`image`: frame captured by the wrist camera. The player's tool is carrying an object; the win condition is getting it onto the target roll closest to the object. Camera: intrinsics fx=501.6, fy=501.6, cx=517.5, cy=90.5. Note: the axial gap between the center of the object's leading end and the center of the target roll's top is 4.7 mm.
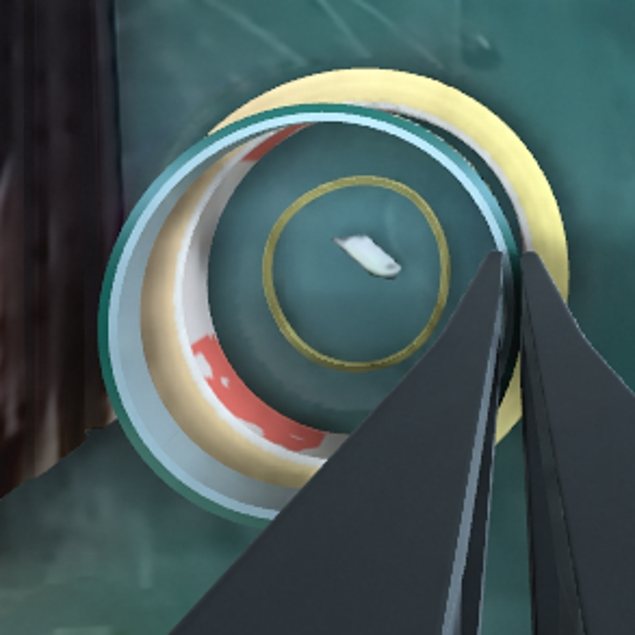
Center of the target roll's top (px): (359, 277)
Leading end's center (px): (327, 299)
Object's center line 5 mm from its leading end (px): (319, 307)
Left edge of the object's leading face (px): (121, 303)
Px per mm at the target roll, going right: 4.6
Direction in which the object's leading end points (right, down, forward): [-0.07, 0.08, 0.99]
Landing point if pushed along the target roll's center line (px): (333, 293)
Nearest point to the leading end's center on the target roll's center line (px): (354, 282)
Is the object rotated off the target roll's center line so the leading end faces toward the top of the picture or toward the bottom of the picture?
Up
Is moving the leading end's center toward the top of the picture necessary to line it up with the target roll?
Yes
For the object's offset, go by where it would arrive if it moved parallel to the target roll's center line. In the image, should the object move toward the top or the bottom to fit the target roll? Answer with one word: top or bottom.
top
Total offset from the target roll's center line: 6.5 mm
